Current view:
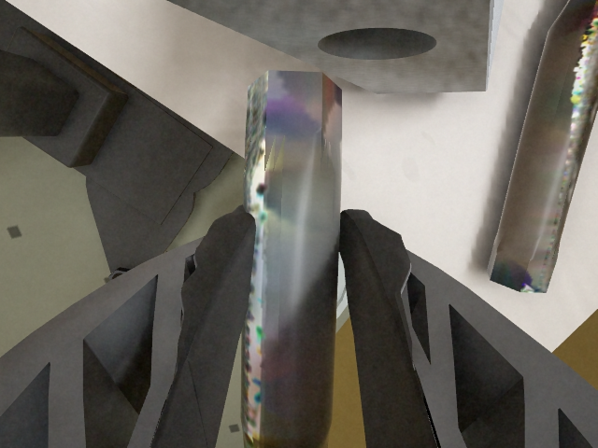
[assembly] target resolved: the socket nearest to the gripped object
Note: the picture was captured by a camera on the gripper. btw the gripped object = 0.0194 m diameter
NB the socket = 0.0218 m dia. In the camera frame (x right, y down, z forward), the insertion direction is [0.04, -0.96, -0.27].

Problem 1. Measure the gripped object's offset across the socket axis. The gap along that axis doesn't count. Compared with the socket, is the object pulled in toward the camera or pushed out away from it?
Pulled in
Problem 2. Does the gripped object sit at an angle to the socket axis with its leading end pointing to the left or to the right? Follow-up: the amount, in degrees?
1.8° left
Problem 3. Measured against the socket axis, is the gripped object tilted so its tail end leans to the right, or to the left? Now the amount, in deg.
1.8° right
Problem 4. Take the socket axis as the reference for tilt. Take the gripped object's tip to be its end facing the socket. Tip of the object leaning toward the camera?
No
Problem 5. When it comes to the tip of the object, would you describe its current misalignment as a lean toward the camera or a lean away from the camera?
Away
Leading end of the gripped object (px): (295,87)
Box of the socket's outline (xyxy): [317, 27, 436, 59]
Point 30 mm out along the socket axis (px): (360,201)
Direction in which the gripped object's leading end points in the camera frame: [0.03, -1.00, -0.07]
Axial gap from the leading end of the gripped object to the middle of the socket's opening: 8 mm
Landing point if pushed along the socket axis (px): (296,42)
